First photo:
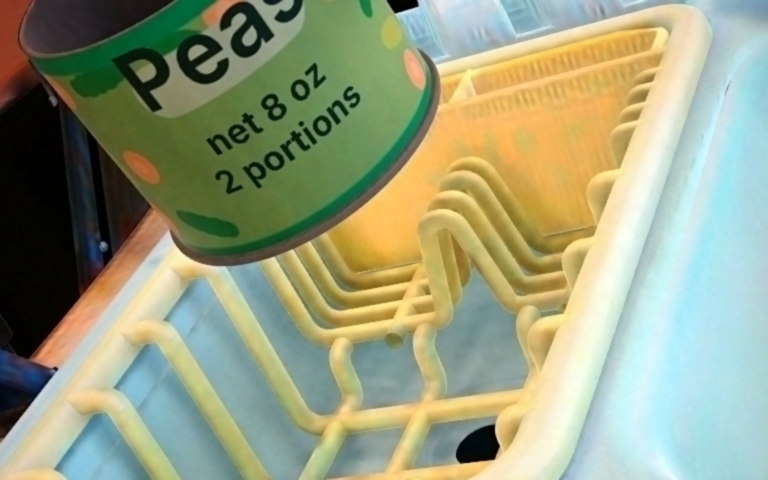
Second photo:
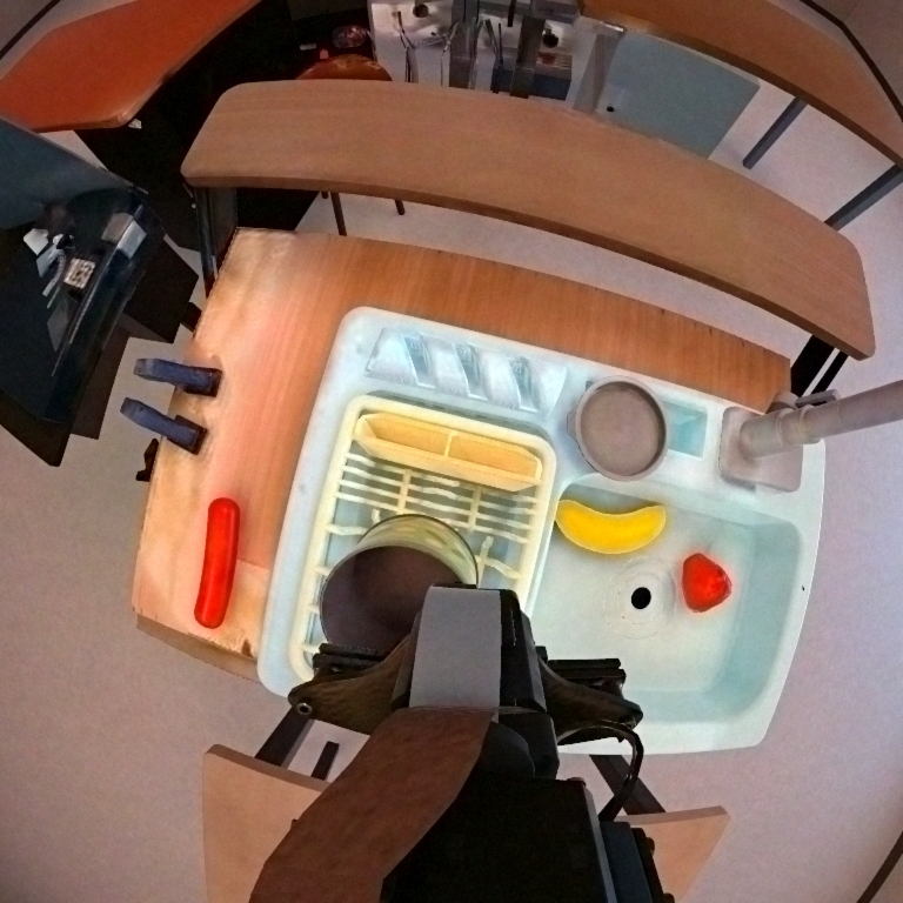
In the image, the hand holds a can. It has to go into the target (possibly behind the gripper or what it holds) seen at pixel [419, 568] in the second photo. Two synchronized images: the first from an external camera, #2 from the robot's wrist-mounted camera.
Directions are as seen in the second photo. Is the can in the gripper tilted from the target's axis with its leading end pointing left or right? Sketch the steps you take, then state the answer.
Leading end at [413, 576]
50 mm back along its center line: [398, 615]
If it were straight, that would be at [406, 596]
The difference has a component of 9.0 px left
At about 2.48 px/mm, that's 9.0 / 2.48 = 3.6 mm
Its back end leans asin(3.6 / 50) = 4° that way, so its leading end points right
Answer: right
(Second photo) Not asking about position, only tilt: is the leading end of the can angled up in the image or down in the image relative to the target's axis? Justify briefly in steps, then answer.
Leading end at [413, 576]
50 mm back along its center line: [398, 615]
If it were straight, that would be at [406, 596]
The difference has a component of 19.4 px down in the image
At about 2.38 px/mm, that's 19.4 / 2.38 = 8.2 mm
Its back end leans asin(8.2 / 50) = 9° that way, so its leading end points up in the image
Answer: up
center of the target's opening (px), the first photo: [363, 245]
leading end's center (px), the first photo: [303, 152]
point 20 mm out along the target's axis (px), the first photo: [323, 170]
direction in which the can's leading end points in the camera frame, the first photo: [0.50, 0.69, 0.53]
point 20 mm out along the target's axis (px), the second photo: [417, 573]
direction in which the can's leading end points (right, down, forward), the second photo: [0.04, -0.04, 1.00]
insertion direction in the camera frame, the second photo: [-0.03, 0.12, 0.99]
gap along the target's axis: 25.6 mm
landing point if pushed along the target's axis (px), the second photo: [415, 569]
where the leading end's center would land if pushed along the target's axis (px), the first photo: [355, 250]
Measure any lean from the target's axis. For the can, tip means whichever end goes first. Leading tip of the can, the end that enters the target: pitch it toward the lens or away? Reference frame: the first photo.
Toward the lens
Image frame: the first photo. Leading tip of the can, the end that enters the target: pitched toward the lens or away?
Away
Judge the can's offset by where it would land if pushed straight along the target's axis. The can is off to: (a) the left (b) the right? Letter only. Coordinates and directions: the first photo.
a
